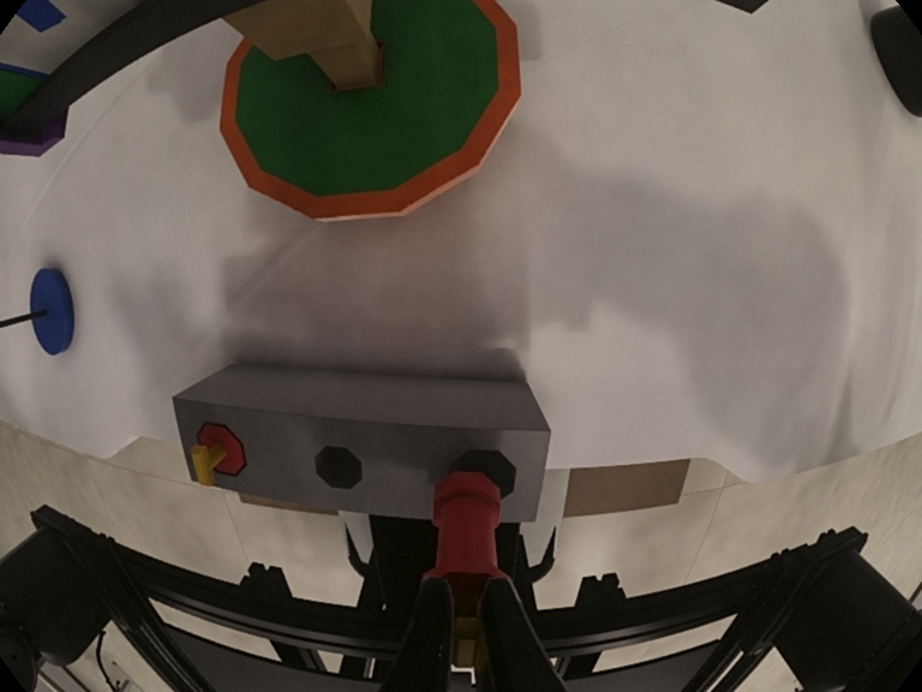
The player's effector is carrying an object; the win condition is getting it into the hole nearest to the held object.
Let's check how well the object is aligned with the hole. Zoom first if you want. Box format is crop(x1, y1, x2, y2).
crop(320, 342, 670, 692)
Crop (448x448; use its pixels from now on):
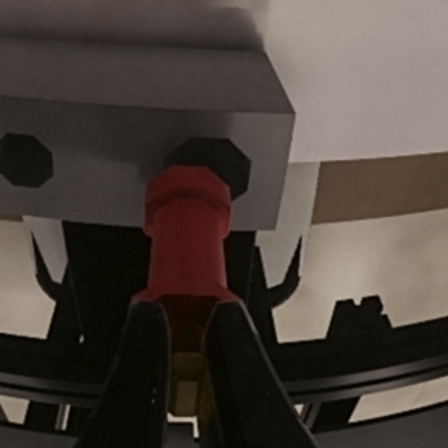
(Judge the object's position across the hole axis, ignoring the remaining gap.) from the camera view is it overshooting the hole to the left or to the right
to the left
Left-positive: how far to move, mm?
-4.9 mm
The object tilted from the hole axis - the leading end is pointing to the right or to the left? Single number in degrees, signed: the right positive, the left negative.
1
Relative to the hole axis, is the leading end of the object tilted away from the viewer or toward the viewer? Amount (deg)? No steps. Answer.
0°
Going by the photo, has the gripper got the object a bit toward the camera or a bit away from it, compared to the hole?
A bit away from the camera, 1.4 mm.
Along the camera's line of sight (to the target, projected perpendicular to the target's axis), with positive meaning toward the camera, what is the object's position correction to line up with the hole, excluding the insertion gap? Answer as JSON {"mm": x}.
{"mm": 1.4}
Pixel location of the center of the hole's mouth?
(206, 175)
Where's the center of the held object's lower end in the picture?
(186, 196)
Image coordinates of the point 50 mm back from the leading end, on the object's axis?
(186, 376)
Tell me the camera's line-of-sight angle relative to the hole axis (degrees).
34°
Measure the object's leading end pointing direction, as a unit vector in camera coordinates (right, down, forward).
[0.01, -0.24, 0.97]
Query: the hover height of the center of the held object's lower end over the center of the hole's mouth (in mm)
6.8 mm
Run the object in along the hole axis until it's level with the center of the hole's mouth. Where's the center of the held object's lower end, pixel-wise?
(186, 181)
